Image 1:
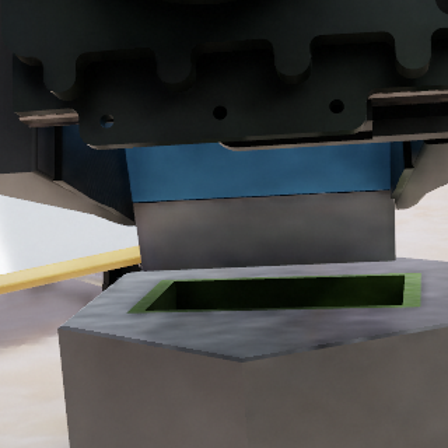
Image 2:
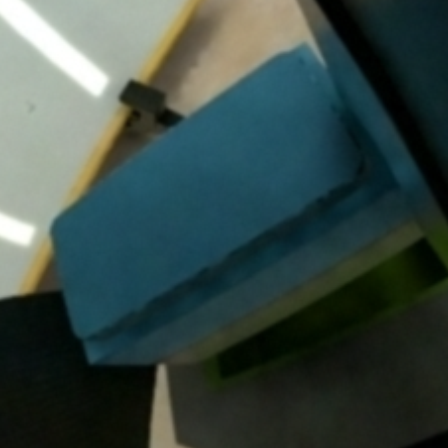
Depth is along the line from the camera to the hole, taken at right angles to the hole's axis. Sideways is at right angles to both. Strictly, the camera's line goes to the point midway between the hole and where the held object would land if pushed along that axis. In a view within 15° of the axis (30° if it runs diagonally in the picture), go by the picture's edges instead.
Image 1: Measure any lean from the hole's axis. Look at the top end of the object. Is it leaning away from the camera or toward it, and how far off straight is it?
Toward the camera, 15 degrees

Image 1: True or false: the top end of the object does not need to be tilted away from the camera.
False

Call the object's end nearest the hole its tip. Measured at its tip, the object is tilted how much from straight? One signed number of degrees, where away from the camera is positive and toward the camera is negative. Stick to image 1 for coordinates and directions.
+15°

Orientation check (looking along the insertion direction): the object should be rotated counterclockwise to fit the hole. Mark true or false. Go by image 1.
False

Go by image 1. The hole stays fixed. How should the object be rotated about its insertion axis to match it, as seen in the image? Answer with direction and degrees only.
clockwise 4 degrees

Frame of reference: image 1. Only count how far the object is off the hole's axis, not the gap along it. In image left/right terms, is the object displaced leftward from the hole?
Yes

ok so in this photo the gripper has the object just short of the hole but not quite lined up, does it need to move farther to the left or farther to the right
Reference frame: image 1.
farther to the right

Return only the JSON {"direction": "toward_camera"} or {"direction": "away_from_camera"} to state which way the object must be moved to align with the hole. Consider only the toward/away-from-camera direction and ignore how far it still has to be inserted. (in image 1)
{"direction": "toward_camera"}
